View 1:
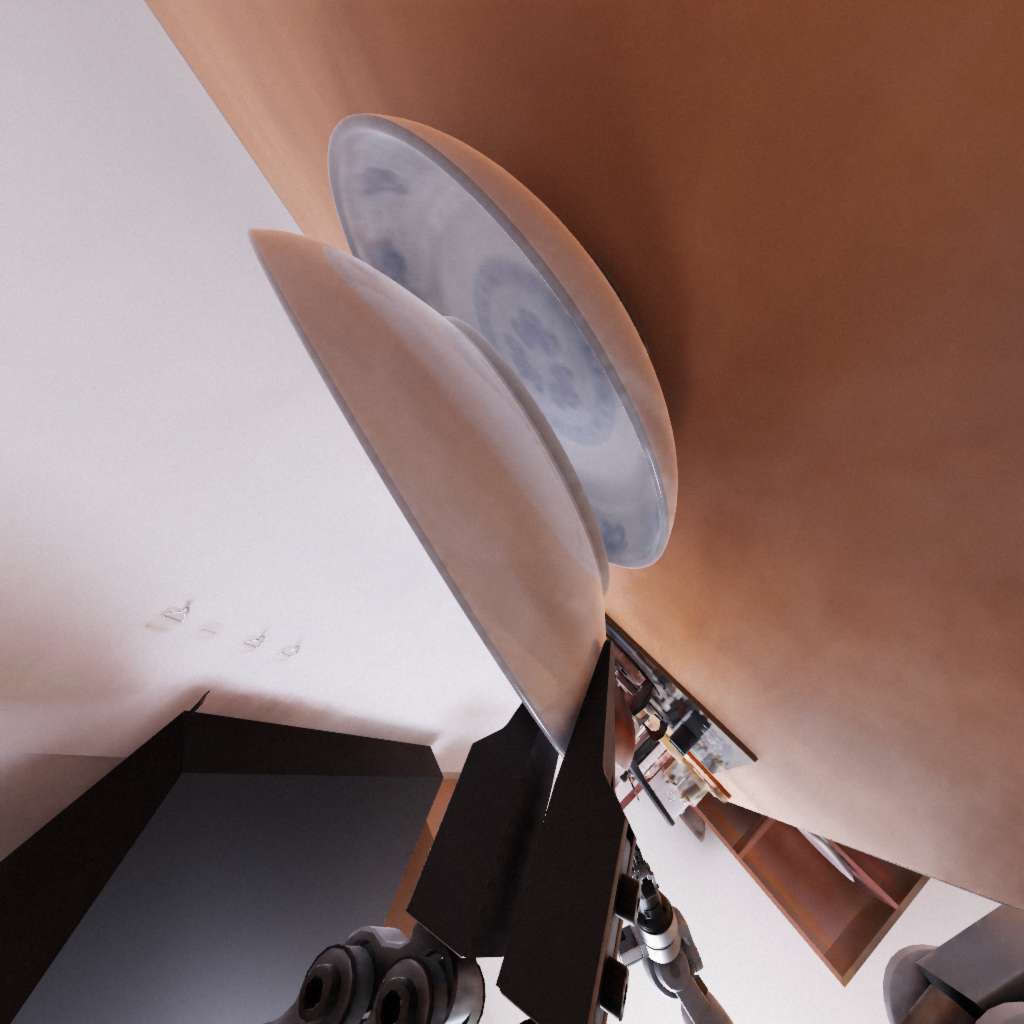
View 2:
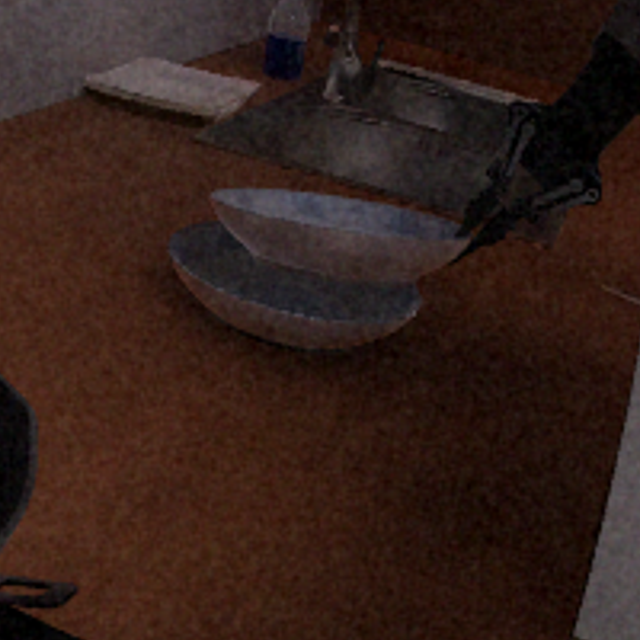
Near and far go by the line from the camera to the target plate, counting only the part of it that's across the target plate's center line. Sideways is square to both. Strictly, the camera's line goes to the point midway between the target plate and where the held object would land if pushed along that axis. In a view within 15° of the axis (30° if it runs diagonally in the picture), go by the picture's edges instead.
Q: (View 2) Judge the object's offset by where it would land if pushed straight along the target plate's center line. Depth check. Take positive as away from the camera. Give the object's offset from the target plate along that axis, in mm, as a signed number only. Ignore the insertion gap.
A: -17.3
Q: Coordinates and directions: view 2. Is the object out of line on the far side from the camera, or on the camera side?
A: On the camera side, 17.3 mm.
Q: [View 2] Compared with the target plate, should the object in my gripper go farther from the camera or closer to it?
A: It should go farther from the camera.
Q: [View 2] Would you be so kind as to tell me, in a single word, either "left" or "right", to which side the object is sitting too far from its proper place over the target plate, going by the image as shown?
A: right
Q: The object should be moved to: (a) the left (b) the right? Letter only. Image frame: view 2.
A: a
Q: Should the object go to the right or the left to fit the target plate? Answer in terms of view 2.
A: It should go to the left.
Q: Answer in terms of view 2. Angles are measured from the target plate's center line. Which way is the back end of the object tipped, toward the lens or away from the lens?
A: Away from the lens
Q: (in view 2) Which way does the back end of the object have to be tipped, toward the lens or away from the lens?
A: Toward the lens
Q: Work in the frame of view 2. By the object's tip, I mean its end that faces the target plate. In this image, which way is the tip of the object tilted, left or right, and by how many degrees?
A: Right, 5 degrees
